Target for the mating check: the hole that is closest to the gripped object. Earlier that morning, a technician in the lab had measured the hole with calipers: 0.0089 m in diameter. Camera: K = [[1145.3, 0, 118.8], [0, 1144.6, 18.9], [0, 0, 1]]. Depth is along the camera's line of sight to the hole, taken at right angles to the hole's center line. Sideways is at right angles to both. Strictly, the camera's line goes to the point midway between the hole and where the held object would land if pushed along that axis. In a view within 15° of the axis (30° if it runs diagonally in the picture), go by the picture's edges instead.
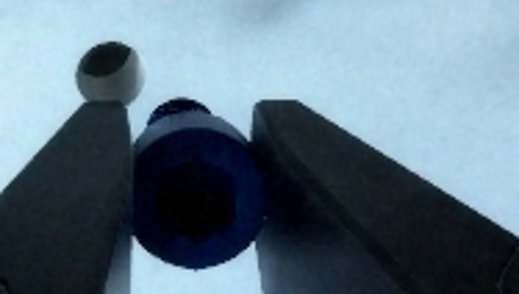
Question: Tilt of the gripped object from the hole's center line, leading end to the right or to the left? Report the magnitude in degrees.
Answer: 3.6 degrees right
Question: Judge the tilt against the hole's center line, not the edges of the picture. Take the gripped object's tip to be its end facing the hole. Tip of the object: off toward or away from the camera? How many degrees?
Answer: Away, 10.7°
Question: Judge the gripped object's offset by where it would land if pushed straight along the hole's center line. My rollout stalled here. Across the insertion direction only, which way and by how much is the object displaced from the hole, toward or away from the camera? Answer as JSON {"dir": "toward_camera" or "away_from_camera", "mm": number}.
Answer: {"dir": "away_from_camera", "mm": 2.7}
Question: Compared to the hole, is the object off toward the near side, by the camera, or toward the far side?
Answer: Toward the far side, 2.7 mm.
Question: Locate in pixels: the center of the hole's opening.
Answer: [111, 76]
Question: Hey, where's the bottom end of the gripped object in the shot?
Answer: [181, 133]
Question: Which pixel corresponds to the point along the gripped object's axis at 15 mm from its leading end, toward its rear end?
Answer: [188, 164]
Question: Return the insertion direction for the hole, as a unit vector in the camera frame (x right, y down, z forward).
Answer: [-0.13, -0.25, 0.96]
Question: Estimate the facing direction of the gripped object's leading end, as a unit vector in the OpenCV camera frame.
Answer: [0.01, -0.11, 0.99]
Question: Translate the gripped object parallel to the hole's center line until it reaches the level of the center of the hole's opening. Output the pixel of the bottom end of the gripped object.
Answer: [153, 78]
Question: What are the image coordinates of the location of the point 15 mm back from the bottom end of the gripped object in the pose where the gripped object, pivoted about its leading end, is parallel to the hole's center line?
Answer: [207, 185]
